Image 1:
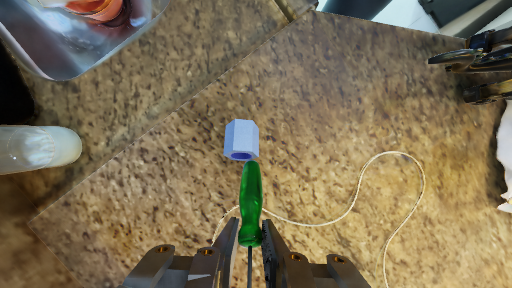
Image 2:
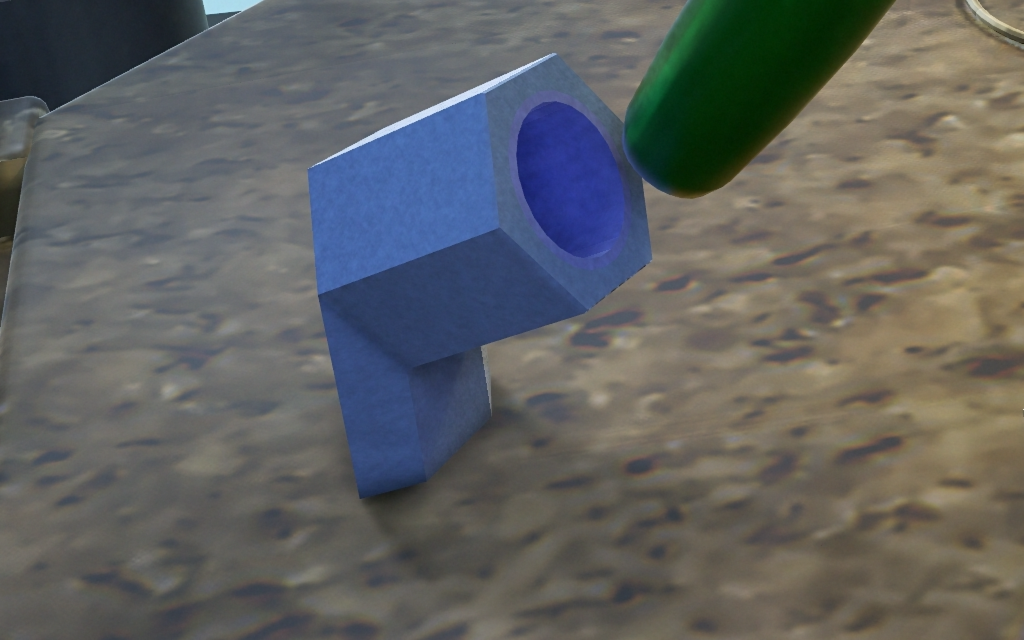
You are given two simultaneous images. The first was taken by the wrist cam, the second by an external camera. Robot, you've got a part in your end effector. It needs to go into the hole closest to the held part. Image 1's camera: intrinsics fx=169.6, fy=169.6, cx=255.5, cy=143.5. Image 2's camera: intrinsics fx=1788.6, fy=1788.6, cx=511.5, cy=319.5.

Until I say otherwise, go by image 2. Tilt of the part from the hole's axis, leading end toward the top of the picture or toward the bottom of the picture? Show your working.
Leading end at (663, 165)
20 mm back along its center line: (731, 74)
If it were straight, that would be at (772, 124)
The difference has a component of 61.3 px toward the top of the picture
At about 6.99 px/mm, that's 61.3 / 6.99 = 8.8 mm
Its tail end leans asin(8.8 / 20) = 26° that way, so its leading end points toward the bottom of the picture
=> Down
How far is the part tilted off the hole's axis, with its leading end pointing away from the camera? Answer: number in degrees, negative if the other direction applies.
8
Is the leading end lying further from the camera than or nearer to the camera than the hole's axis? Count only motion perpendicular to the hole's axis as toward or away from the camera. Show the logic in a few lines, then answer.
Image 2: leading end at (663, 165), hole at (572, 179)
Image 1: leading end at (251, 163), hole at (241, 156)
Let g be the gap along the axis, d the offset away from image 2's camera, and s the offset downward in image 2
s ≈ 2.8 mm
In image 2 it looks 13.6 mm out along the axis: 0.8 g + 0.6 d = 13.6
In image 1 it looks 12.4 mm across the axis (right is positive): 0.98 d - 0.21 s = 12.4
Solving: g = 7.1 mm, d = 13.3 mm
=> Further
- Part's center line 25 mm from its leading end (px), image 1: (251, 181)
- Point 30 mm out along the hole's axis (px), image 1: (240, 182)
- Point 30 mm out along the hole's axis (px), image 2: (737, 116)
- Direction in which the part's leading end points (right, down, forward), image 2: [-0.43, 0.59, 0.69]
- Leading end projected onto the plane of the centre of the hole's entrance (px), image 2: (626, 178)
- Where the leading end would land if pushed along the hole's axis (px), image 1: (251, 157)
